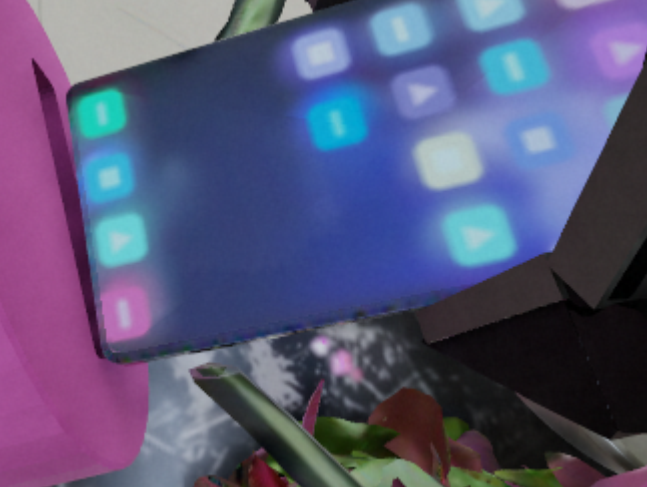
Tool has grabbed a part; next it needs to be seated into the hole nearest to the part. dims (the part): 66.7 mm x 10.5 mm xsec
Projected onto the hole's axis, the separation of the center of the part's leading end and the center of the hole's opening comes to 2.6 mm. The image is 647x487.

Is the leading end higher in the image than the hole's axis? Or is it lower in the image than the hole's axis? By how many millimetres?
4.5 mm lower
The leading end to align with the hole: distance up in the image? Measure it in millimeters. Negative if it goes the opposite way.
+4.5
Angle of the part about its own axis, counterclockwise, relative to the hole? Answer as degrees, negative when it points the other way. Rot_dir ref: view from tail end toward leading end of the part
-2
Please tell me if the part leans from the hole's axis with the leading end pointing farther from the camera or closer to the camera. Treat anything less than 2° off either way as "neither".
farther
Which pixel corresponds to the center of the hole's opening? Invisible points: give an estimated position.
(72, 206)
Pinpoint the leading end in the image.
(87, 222)
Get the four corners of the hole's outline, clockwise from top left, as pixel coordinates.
(30, 53), (54, 87), (116, 360), (96, 358)
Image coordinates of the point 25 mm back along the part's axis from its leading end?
(194, 195)
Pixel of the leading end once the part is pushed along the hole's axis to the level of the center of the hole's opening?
(77, 225)
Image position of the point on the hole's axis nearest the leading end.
(83, 202)
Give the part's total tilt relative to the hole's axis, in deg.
4
